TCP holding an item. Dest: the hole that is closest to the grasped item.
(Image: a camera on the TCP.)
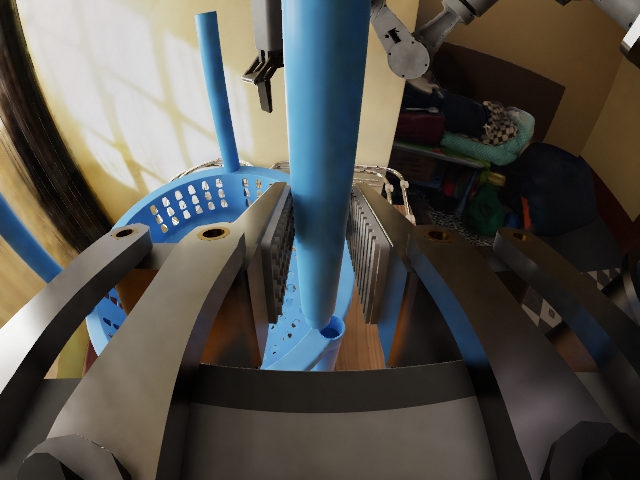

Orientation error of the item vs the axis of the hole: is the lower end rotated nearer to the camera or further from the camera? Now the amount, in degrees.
0.0 degrees
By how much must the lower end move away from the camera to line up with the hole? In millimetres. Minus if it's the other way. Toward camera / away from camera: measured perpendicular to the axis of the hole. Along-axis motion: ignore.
6.0
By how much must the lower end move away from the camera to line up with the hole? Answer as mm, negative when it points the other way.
6.0
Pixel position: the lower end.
[318, 318]
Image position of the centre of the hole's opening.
[330, 326]
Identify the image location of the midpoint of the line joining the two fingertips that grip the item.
[320, 213]
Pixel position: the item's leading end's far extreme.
[319, 307]
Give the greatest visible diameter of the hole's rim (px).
25
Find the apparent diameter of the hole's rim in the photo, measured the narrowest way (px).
22
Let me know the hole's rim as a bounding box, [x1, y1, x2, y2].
[318, 315, 343, 338]
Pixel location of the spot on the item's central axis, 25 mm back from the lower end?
[318, 301]
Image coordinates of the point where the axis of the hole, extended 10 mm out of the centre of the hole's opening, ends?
[331, 322]
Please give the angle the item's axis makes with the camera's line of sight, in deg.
23.5
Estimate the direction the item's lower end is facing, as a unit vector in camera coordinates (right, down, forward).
[-0.02, 0.64, 0.77]
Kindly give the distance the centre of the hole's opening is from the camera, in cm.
22.3 cm
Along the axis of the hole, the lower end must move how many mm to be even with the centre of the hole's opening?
29.2 mm
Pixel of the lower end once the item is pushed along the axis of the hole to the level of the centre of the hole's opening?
[317, 332]
